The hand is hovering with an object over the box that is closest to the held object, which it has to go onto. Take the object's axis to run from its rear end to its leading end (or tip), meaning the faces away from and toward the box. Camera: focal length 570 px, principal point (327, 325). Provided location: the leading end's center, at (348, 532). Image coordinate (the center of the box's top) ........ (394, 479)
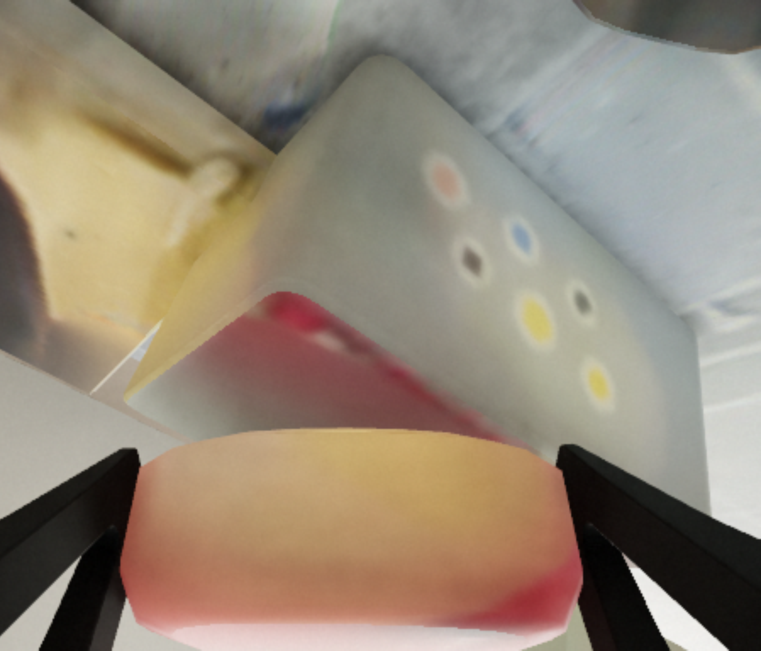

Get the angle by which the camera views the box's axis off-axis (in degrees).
71
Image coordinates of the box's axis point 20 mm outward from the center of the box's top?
(377, 552)
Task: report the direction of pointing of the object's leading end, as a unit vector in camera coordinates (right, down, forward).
[0.02, -0.83, 0.55]
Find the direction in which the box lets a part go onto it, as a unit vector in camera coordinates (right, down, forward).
[0.28, -0.80, 0.53]
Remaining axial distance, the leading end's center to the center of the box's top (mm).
17.2 mm
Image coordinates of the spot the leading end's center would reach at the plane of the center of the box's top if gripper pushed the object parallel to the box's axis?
(364, 471)
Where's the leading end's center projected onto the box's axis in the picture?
(380, 541)
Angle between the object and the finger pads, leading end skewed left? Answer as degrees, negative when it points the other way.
-1
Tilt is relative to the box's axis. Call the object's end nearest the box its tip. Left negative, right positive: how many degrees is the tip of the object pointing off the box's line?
-15°
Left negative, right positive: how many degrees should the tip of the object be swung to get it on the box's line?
15°
